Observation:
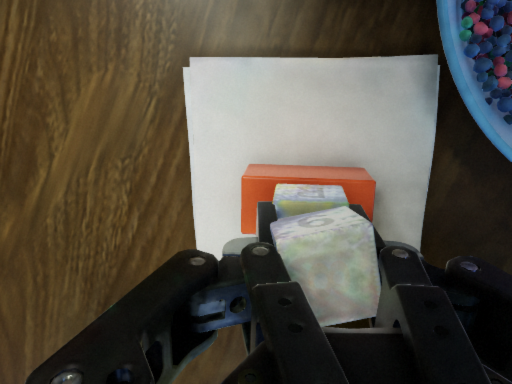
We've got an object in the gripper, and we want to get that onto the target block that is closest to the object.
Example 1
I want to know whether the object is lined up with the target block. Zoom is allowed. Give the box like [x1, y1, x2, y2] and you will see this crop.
[220, 170, 390, 340]
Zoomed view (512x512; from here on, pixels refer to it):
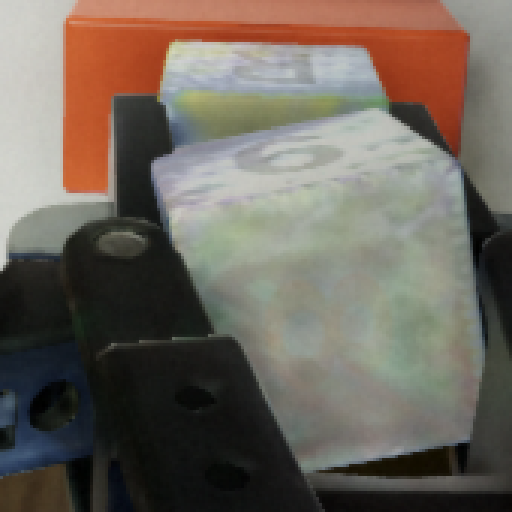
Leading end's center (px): (281, 244)
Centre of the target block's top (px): (269, 204)
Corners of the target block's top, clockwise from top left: (157, 92), (392, 99), (377, 314), (153, 303)
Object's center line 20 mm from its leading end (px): (314, 297)
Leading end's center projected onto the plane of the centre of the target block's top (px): (278, 217)
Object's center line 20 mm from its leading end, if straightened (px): (288, 315)
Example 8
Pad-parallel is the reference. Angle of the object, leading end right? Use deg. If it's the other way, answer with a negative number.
0
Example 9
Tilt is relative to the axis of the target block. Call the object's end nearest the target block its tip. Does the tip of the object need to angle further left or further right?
Further right
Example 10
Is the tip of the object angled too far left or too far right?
Too far left
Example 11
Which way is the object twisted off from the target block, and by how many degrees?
Counterclockwise, 10°
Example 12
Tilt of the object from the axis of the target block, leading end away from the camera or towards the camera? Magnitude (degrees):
5° away
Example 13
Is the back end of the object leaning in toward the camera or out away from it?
toward
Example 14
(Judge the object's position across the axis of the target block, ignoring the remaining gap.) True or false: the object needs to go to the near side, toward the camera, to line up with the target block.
True
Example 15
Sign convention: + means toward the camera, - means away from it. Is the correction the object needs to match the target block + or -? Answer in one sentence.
The correction is +.
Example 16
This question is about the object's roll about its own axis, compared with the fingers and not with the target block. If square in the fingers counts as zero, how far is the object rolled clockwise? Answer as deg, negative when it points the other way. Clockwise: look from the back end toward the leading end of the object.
-11
